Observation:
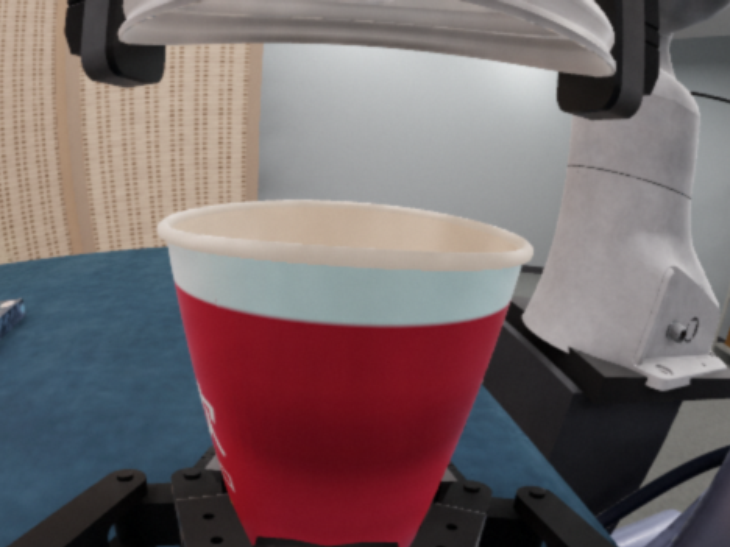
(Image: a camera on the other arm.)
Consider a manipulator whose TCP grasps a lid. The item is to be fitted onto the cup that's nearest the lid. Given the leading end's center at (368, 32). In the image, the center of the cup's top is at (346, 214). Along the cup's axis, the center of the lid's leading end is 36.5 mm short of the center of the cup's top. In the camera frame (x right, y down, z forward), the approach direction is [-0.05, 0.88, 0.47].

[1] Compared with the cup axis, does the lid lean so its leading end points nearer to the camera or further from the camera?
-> further

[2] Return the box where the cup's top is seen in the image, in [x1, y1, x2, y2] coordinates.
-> [156, 199, 533, 254]

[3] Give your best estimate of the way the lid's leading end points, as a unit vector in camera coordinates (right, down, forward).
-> [-0.04, 0.75, 0.66]

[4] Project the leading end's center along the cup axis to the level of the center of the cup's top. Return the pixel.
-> (356, 223)

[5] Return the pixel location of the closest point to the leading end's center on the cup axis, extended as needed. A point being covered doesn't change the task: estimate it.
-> (355, 52)
